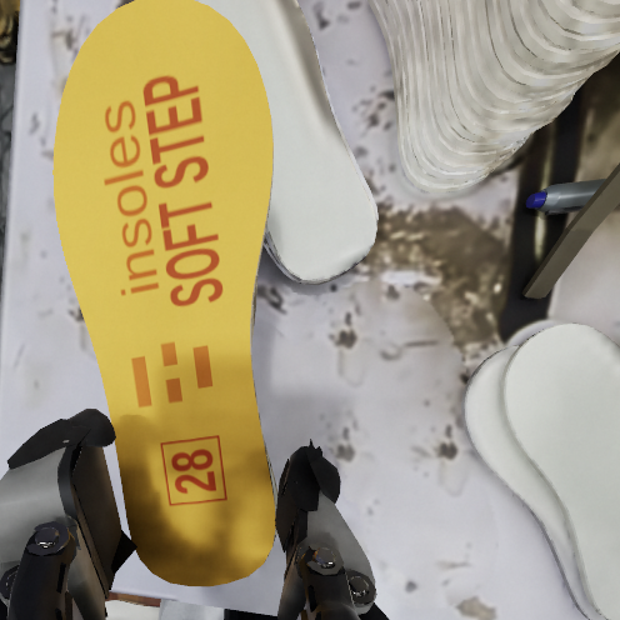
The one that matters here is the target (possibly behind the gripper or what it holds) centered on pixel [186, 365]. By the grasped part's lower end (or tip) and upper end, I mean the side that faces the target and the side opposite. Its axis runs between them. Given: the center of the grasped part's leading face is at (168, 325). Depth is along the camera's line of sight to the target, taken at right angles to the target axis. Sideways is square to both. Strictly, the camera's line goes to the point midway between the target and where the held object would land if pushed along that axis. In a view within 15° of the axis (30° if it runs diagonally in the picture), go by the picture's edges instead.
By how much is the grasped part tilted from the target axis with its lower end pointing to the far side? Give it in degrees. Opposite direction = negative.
2
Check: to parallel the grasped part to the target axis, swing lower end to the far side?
no
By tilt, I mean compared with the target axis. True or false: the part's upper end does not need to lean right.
false
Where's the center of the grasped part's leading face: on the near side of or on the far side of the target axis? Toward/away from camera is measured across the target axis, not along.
far side
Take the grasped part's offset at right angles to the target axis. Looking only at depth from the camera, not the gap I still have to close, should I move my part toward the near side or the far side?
Toward the near side.
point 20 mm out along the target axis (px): (180, 353)
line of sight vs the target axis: 15°
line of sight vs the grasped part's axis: 20°
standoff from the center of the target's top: 39.0 mm
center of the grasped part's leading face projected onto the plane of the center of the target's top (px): (182, 354)
